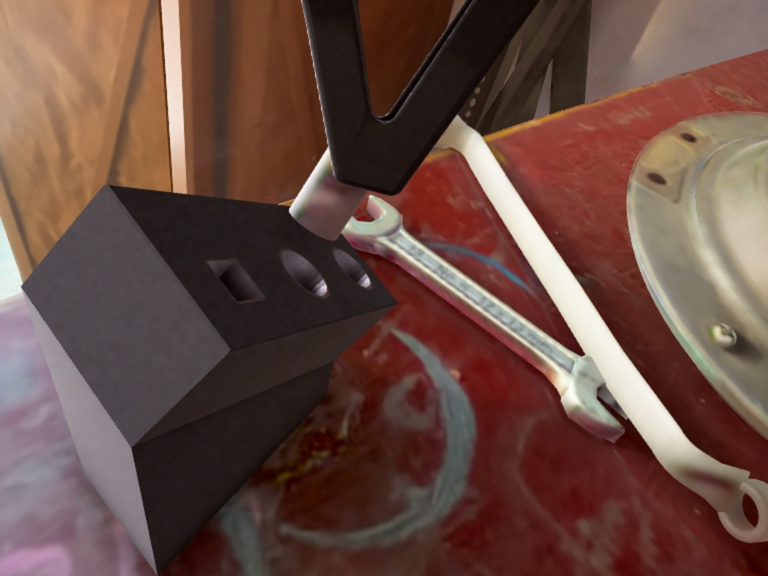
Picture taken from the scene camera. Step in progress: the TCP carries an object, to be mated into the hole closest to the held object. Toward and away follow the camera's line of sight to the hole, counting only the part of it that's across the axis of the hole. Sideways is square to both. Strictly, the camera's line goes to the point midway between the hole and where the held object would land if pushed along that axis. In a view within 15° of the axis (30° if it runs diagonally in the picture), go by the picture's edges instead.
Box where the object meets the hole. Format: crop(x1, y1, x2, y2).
crop(200, 140, 390, 330)
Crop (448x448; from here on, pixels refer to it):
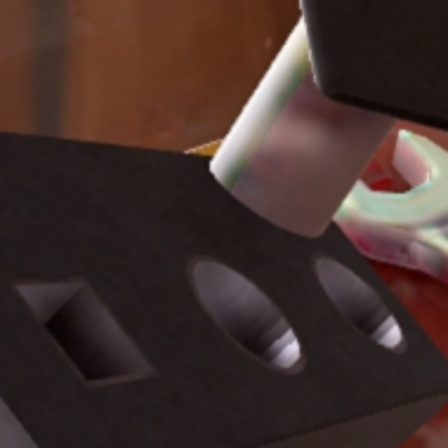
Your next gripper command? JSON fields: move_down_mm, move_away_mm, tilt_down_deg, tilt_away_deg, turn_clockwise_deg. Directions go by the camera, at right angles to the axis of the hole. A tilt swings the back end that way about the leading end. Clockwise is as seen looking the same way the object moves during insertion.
{"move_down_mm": 6.8, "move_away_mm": -4.4, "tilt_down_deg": 11, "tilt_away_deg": -1, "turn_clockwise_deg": 0}
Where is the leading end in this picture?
(266, 198)
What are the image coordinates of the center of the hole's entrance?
(247, 313)
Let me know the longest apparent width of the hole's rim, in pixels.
141
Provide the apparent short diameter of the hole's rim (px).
52
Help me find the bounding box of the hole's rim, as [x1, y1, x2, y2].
[193, 261, 299, 367]
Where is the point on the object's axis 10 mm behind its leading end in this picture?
(319, 116)
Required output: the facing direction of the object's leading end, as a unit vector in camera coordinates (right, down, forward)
[-0.56, 0.77, 0.30]
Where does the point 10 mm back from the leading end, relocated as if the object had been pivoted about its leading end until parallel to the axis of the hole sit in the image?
(334, 129)
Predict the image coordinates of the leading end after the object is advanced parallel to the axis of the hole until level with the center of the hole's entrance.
(210, 254)
